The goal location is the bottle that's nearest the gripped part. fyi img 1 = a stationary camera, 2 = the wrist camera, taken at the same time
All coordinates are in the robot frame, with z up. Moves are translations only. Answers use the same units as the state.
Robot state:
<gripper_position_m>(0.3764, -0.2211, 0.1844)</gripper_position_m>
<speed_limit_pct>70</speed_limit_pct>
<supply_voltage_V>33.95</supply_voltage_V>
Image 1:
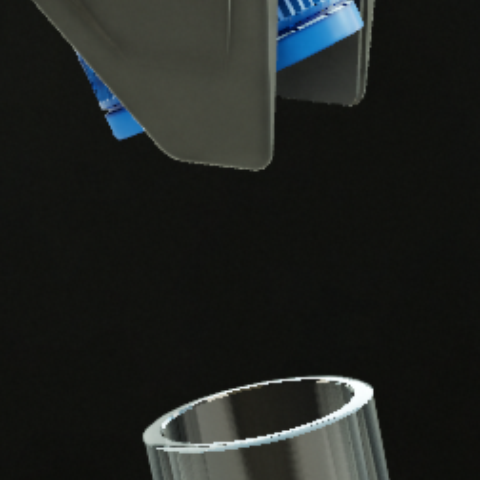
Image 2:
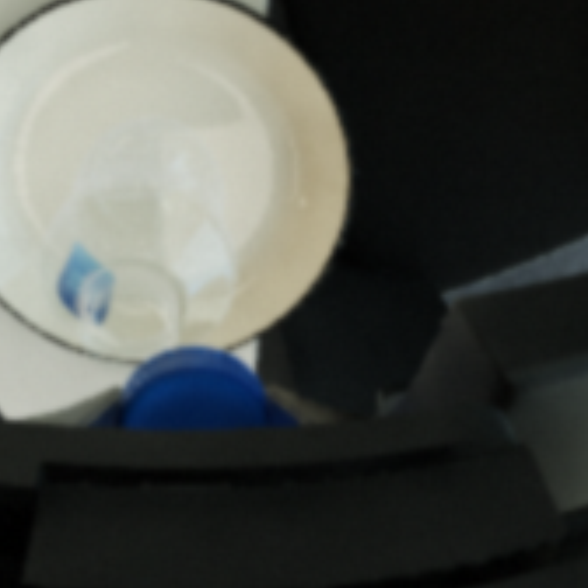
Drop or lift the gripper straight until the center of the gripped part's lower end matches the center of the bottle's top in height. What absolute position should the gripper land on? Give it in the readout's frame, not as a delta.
(0.3764, -0.2211, 0.1492)
